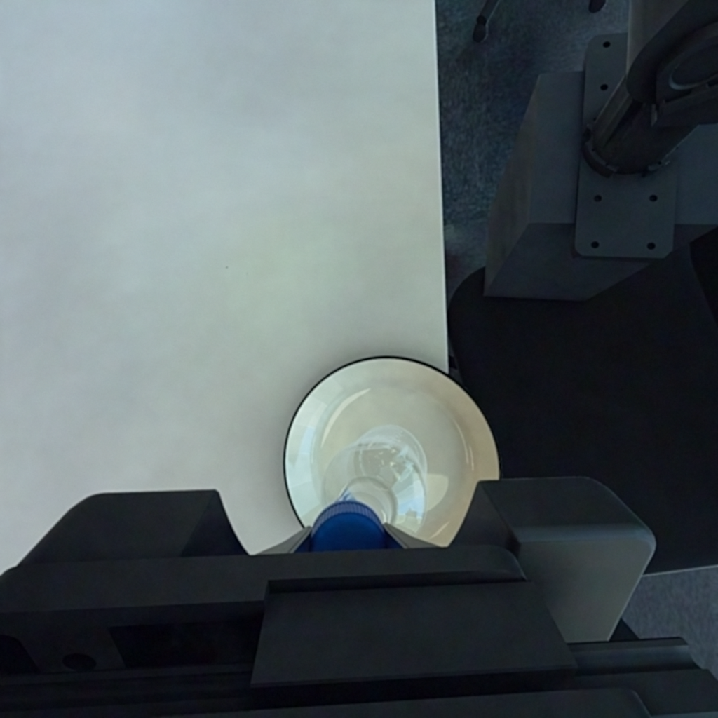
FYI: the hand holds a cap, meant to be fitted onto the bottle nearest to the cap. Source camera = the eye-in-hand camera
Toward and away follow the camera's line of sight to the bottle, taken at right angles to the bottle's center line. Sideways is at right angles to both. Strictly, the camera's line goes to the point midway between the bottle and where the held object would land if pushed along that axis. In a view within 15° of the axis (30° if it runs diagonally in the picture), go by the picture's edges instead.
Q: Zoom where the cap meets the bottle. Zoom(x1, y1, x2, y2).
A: zoom(270, 460, 400, 590)
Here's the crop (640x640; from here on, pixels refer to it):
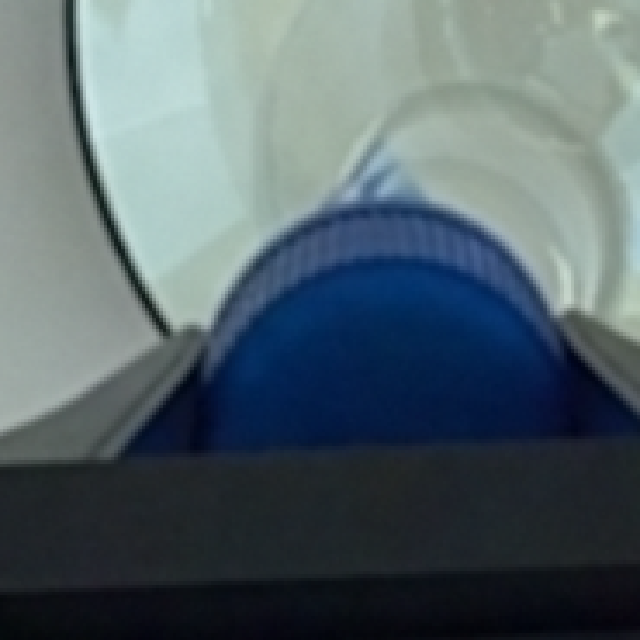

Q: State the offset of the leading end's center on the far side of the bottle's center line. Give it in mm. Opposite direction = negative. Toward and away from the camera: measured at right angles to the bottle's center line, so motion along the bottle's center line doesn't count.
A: +3.0

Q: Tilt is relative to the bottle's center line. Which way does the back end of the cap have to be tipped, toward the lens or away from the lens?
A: Away from the lens

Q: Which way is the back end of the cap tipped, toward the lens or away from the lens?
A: Toward the lens

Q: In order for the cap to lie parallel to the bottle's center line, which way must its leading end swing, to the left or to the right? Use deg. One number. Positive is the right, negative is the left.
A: +12

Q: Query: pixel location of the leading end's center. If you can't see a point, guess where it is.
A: (383, 384)

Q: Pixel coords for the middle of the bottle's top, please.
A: (444, 300)

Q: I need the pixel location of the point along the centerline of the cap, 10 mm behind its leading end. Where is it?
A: (385, 436)

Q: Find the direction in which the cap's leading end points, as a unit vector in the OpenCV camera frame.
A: [-0.05, 0.12, 0.99]

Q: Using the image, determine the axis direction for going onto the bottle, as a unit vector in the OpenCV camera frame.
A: [0.19, 0.10, 0.98]

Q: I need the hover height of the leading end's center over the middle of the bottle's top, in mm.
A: 14.2 mm

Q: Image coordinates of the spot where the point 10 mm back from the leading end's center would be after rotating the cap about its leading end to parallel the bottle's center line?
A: (355, 438)

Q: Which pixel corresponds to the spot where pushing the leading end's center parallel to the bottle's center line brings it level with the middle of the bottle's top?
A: (416, 320)
